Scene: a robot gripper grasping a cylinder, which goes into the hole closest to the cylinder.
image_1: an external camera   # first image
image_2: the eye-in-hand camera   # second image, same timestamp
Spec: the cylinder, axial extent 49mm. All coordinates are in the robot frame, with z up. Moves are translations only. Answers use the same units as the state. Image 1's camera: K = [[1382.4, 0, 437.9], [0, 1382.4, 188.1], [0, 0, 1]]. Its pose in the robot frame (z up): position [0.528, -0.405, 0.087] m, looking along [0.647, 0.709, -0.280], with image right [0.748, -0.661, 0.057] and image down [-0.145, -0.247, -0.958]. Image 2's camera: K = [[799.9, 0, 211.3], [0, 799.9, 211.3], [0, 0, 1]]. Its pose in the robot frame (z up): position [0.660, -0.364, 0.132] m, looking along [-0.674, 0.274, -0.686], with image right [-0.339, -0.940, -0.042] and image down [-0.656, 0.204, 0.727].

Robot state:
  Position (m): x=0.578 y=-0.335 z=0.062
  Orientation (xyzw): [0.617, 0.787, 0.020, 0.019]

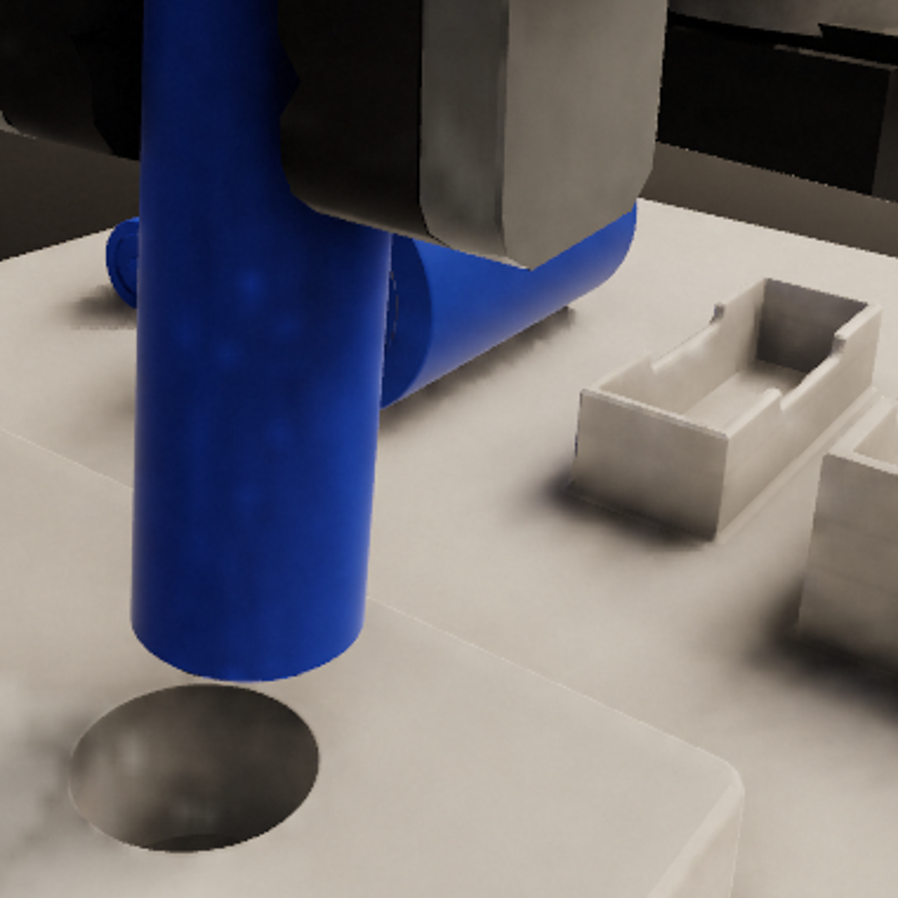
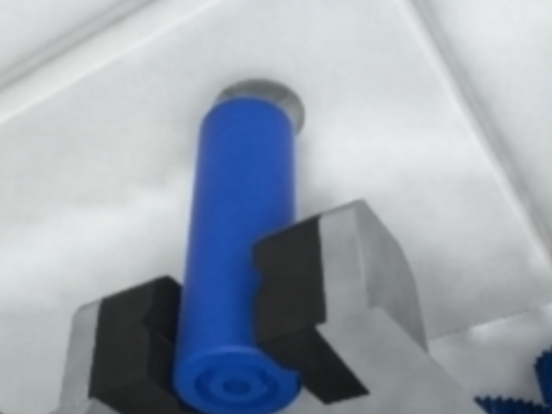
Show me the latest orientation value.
[0.617, 0.787, 0.020, 0.019]

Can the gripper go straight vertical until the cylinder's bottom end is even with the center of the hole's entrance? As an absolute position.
x=0.578 y=-0.335 z=0.053
